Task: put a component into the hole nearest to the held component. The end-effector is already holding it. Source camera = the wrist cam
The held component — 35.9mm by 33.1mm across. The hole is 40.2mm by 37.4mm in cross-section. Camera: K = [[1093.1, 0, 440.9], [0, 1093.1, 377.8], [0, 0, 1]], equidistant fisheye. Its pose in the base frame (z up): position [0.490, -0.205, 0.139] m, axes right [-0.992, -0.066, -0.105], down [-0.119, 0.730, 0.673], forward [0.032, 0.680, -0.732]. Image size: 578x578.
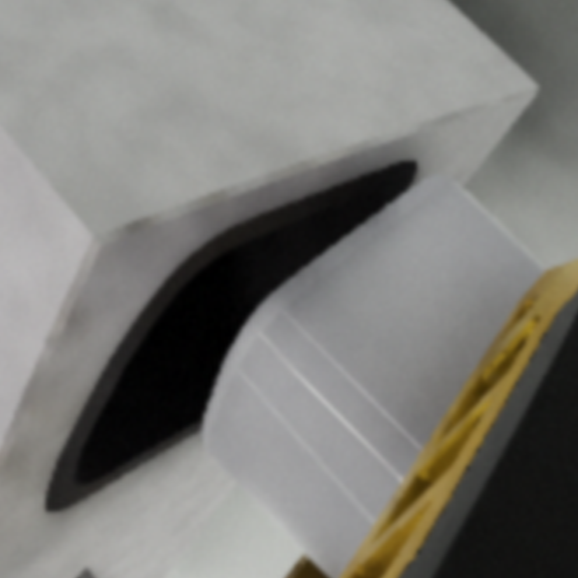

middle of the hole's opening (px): (228, 340)
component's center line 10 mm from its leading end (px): (376, 374)
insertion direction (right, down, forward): [-0.68, -0.72, 0.11]
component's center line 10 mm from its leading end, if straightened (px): (374, 376)
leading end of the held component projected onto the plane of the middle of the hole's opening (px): (288, 284)
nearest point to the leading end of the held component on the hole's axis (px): (251, 366)
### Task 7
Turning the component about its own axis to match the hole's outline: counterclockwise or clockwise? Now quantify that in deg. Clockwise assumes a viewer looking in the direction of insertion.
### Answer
20 deg clockwise
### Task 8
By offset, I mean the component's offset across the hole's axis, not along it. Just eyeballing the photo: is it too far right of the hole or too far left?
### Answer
It's too far right.
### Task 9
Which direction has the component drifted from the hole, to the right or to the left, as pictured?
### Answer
It has drifted to the right.
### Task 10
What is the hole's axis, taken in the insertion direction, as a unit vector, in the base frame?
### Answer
[0.76, -0.41, -0.50]
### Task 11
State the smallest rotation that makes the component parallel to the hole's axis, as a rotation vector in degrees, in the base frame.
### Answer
[1, 3, 0]
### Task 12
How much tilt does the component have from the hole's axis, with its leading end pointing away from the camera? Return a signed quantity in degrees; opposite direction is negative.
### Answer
-2
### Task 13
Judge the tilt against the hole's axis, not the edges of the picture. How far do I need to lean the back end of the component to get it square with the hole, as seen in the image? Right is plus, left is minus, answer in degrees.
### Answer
-2°
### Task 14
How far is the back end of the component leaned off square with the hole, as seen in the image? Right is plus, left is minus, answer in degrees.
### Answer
2°
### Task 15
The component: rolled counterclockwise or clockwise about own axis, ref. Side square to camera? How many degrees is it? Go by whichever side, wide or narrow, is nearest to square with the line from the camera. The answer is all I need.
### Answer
29 deg clockwise
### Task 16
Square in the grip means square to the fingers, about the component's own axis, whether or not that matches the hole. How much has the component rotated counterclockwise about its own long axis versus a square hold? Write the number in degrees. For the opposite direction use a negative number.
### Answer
15
